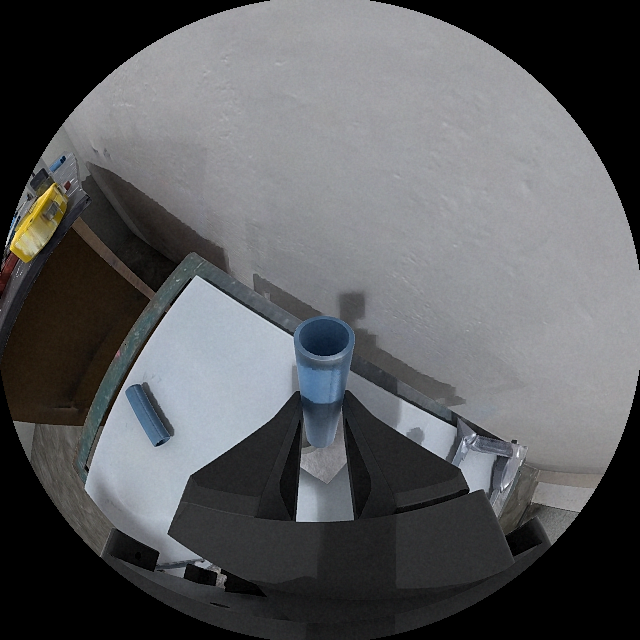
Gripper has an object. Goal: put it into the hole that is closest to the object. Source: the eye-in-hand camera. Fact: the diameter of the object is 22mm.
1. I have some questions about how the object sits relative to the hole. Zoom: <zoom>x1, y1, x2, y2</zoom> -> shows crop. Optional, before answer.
<zoom>250, 420, 380, 550</zoom>
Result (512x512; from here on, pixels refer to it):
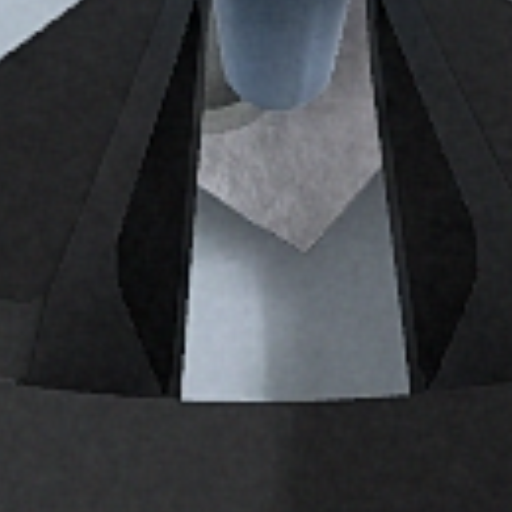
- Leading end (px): (278, 59)
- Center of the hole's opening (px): (207, 58)
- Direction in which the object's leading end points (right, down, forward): [-0.01, 0.73, 0.68]
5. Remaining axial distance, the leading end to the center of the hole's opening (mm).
Hard to tell when looking along the axis: probably 0 to 10 mm. A side view would settle it.
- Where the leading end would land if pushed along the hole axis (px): (276, 54)
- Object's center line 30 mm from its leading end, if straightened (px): (291, 87)
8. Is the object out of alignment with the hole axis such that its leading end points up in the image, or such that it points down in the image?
Down
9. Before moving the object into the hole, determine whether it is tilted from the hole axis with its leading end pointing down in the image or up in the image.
Down
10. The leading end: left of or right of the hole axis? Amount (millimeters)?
Right, 14.0 mm
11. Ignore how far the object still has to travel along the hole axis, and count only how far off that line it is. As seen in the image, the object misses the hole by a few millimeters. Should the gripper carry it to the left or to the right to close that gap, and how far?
To the left, 14.0 mm
